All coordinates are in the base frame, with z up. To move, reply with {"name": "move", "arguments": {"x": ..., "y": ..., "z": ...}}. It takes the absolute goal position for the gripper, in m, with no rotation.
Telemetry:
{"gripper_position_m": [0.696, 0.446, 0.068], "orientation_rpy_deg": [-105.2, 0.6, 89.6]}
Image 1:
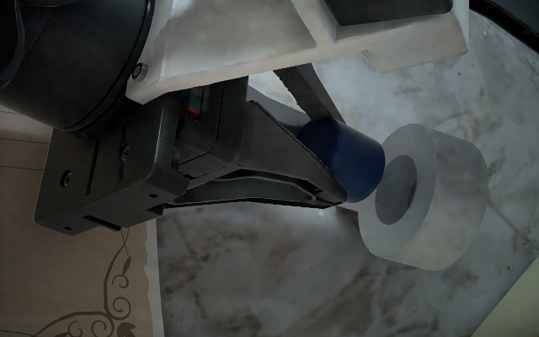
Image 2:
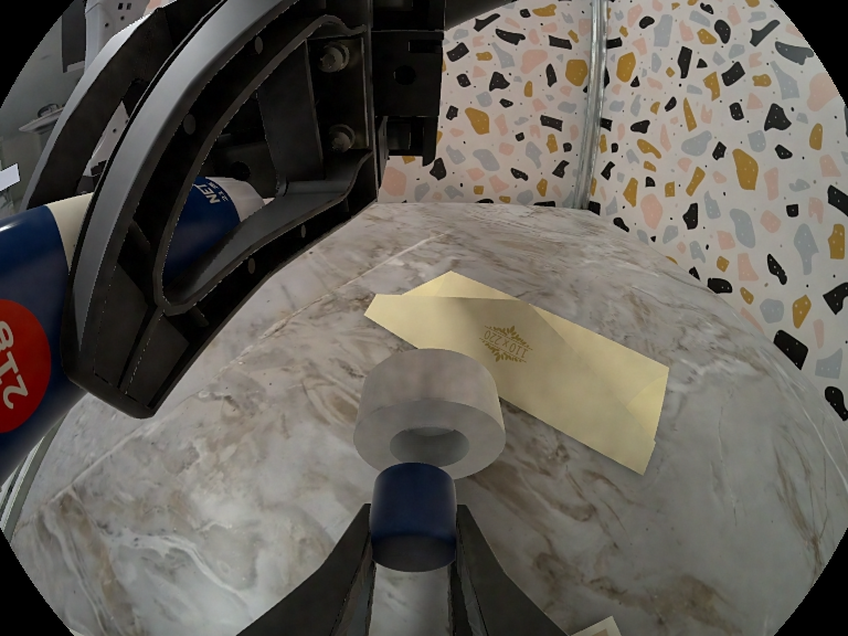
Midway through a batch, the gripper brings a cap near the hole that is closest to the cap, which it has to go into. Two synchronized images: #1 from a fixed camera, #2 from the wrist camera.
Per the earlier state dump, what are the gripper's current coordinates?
[0.696, 0.446, 0.068]
